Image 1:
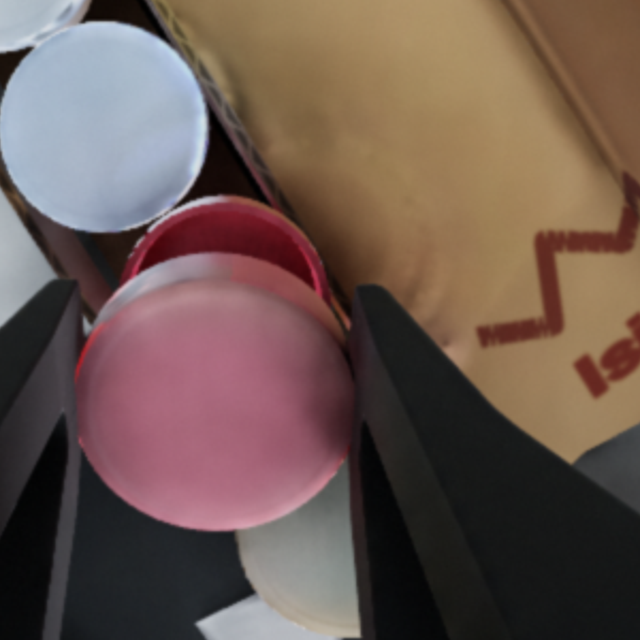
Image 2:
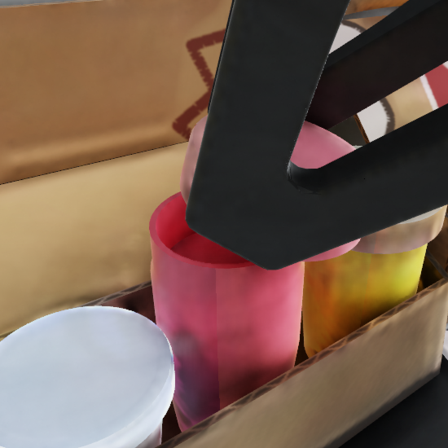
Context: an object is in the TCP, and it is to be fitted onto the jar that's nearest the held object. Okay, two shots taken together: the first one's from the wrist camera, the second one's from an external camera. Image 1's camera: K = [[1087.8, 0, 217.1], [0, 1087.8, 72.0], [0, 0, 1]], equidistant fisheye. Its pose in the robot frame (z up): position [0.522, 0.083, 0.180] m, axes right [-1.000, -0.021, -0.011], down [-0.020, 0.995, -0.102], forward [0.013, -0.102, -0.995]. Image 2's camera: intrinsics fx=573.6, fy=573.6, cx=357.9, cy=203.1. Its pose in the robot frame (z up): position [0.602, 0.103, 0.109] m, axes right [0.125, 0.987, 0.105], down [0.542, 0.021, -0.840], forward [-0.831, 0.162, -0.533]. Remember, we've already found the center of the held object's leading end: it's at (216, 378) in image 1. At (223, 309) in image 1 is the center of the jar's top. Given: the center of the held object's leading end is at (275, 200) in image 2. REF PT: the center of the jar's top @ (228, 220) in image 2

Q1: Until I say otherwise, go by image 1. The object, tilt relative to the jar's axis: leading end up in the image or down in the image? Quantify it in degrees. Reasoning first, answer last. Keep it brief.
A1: Leading end at (216, 378)
10 mm back along its center line: (214, 418)
If it were straight, that would be at (215, 395)
The difference has a component of 23.0 px down in the image
At about 9.31 px/mm, that's 23.0 / 9.31 = 2.5 mm
Its tail end leans asin(2.5 / 10) = 14° that way, so its leading end points up in the image
=> up, 14°
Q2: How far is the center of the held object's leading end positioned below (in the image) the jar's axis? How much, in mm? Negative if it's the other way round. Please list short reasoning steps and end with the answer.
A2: Leading end at (216, 378), jar at (223, 309)
Gap along the axis ≈ 4.4 mm
Pushed straight on, it lands at (217, 372)
Its miss has a component of 62.8 px down in the image
Scale that way ≈ 8.44 px/mm
Offset = 62.8 / 8.44 = 7.4 mm
=> +7.4
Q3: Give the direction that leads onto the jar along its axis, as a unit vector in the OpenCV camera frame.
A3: [0.01, 0.10, 0.99]
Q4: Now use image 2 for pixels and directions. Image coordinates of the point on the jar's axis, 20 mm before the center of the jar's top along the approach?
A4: (226, 108)
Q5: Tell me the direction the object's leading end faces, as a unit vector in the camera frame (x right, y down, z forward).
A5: [-0.35, 0.80, 0.48]
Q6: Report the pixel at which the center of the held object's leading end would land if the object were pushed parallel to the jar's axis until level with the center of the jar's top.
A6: (274, 223)
